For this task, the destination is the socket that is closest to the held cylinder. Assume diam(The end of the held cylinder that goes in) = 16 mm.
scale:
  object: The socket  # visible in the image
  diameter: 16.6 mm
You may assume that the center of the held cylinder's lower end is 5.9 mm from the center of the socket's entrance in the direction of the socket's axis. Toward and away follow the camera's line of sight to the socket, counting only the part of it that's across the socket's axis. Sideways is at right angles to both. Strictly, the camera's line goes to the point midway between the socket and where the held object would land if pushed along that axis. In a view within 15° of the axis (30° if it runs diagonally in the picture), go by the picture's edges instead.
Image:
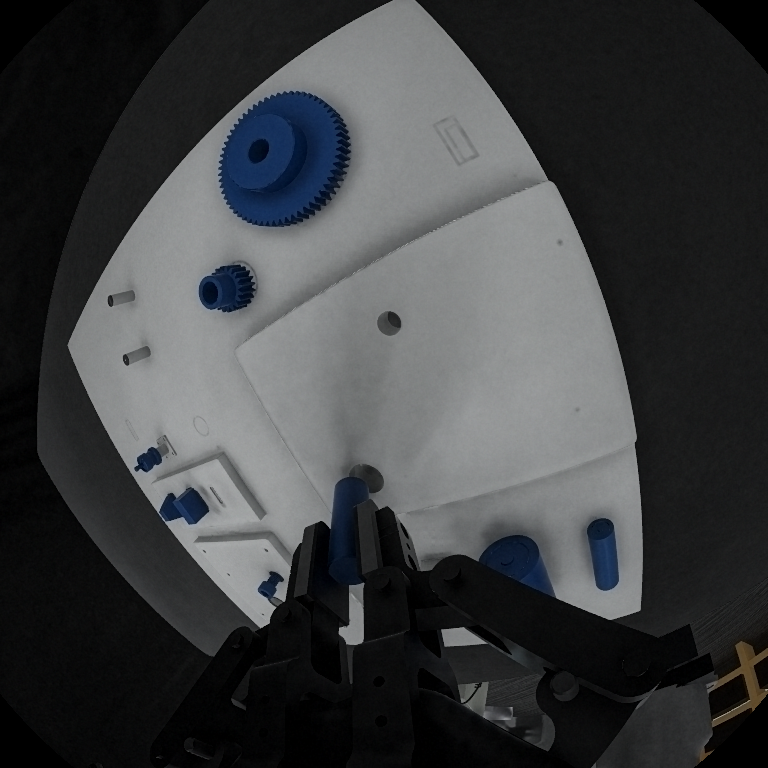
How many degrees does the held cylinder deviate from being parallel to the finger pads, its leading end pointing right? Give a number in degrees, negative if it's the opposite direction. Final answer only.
+1

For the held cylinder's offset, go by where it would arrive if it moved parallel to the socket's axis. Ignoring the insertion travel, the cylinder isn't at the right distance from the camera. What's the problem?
It's too far from the camera.

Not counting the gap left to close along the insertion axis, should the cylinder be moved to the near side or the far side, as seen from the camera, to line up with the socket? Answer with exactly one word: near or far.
near

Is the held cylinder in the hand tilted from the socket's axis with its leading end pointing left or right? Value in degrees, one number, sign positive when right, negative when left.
-17

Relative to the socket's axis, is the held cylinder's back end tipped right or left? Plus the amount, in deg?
17 deg right

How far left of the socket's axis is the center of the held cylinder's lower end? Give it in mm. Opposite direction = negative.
+3.3

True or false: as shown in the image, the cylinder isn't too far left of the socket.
False

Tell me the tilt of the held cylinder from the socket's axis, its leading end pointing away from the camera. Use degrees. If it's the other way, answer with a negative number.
+13
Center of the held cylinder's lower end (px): (351, 490)
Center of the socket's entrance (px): (366, 479)
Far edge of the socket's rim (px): (359, 490)
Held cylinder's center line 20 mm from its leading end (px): (351, 517)
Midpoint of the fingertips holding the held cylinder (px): (350, 540)
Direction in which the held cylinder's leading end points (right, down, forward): [-0.07, -0.30, 0.95]
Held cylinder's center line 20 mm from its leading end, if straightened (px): (334, 518)
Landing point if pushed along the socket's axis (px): (356, 483)
